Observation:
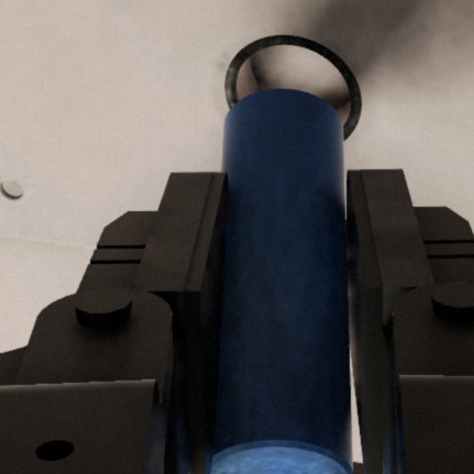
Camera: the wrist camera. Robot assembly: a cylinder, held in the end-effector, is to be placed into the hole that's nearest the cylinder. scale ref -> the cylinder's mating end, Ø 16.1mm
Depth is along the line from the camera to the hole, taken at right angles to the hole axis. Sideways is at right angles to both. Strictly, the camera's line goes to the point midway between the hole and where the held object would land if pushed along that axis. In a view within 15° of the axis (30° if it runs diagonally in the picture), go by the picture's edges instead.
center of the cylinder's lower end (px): (283, 125)
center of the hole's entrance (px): (292, 96)
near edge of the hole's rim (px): (312, 50)
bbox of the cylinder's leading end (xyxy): [223, 85, 343, 162]
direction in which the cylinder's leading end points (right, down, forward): [-0.01, -0.72, 0.69]
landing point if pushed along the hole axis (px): (300, 87)

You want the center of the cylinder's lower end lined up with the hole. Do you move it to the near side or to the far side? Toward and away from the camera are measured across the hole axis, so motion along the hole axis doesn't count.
far side

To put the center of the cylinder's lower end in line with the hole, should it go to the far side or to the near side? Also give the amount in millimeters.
far side, 1.9 mm

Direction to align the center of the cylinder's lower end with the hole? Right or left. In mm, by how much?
left, 0.5 mm

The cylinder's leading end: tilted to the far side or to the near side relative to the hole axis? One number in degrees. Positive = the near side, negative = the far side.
11

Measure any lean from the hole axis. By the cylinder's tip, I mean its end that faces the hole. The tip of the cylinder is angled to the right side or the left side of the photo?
It is angled to the left side.

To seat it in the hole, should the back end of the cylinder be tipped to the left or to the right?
left
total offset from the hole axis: 2.0 mm
